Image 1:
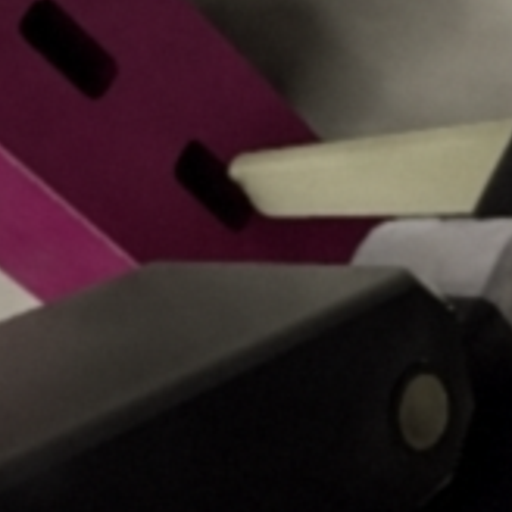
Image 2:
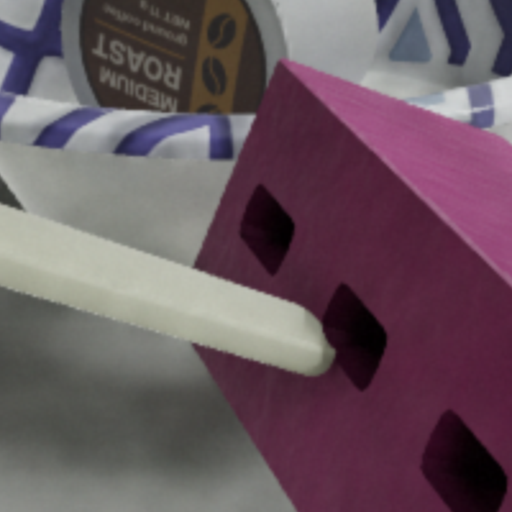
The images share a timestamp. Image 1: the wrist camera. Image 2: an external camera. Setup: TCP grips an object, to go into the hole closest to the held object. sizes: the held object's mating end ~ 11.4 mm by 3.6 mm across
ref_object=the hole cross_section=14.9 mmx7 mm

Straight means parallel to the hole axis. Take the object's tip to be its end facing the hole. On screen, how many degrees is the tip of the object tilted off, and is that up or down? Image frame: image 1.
4°, up
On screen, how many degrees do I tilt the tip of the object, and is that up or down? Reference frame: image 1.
4°, down
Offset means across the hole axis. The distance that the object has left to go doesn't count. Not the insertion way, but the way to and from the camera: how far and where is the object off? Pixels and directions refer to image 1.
5.4 mm too far from the camera
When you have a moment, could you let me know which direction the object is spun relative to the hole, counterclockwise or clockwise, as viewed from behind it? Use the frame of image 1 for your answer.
Clockwise
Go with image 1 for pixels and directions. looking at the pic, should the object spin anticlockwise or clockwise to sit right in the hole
anticlockwise
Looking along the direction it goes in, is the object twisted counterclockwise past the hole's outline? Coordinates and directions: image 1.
No.
